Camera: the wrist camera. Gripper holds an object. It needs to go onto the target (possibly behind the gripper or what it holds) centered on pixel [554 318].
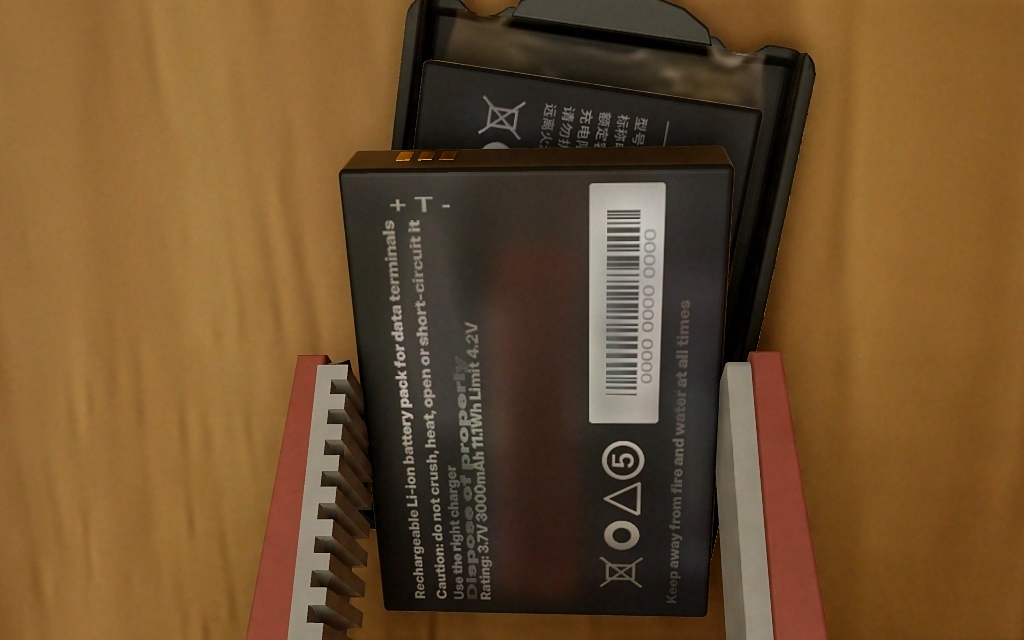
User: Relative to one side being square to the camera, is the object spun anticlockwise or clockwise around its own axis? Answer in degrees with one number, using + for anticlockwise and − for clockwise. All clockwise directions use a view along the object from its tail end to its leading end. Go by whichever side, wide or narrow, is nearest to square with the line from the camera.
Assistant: 5.5
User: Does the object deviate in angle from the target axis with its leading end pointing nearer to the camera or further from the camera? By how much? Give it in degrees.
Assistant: 10.2° nearer
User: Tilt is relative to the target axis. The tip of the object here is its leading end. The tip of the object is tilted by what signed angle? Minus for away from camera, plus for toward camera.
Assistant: +10.2°
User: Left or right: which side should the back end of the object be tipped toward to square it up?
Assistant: Left
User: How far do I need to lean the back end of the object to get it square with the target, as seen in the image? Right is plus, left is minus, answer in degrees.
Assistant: -2.1°
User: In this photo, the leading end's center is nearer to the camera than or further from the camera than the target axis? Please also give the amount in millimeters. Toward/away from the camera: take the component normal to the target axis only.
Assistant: 7.8 mm further
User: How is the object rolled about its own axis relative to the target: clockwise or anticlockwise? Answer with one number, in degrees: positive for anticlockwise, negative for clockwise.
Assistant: 9.3
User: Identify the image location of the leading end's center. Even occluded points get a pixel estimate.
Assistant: (542, 380)
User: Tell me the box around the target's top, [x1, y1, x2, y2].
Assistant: [367, 56, 767, 556]
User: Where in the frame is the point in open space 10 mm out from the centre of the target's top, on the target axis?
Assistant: (552, 335)
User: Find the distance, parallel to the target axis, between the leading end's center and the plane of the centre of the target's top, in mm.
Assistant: Hard to tell from nearly end-on: probably 0 to 9 mm. A side view would settle it.
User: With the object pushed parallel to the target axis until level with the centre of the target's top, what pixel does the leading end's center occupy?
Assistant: (544, 367)
